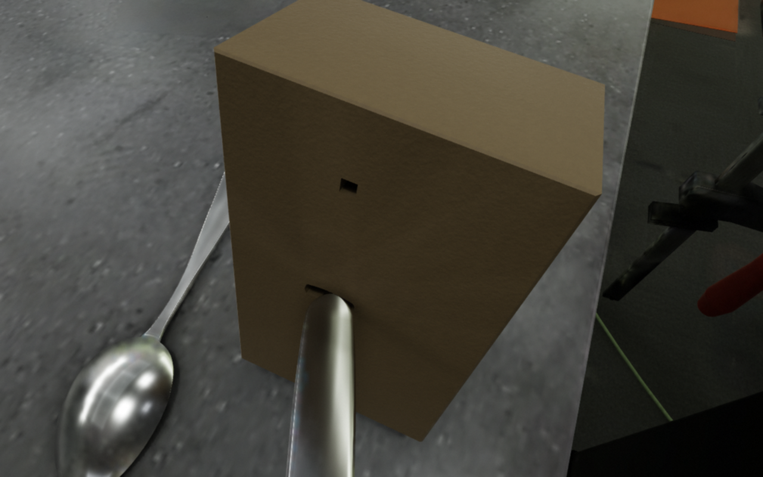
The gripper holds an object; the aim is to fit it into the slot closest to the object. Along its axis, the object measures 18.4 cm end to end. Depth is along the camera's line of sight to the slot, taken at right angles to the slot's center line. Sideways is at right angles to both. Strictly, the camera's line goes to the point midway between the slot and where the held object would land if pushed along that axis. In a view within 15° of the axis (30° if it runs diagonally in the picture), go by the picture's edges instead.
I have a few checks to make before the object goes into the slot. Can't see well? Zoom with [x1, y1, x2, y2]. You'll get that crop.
[130, 240, 350, 460]
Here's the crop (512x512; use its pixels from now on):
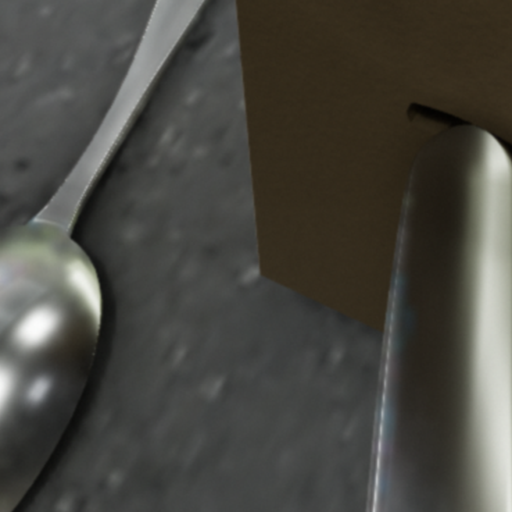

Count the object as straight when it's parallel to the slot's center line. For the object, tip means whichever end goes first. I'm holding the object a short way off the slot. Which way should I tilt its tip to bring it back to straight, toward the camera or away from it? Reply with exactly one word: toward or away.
toward

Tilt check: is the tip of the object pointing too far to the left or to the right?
left

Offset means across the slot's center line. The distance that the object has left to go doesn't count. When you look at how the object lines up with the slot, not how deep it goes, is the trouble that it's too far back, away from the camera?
No

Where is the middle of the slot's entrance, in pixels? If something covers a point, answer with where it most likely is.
(464, 134)

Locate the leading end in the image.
(468, 131)

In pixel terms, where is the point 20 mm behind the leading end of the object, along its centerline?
(458, 299)

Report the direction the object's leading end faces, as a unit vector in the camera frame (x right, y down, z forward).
[-0.05, -0.60, 0.80]

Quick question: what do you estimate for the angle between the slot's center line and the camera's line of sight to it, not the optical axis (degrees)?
57

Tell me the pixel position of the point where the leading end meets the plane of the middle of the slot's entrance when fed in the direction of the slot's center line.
(473, 123)

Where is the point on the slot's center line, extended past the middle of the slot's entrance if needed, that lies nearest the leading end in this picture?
(459, 142)

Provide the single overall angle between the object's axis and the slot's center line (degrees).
24
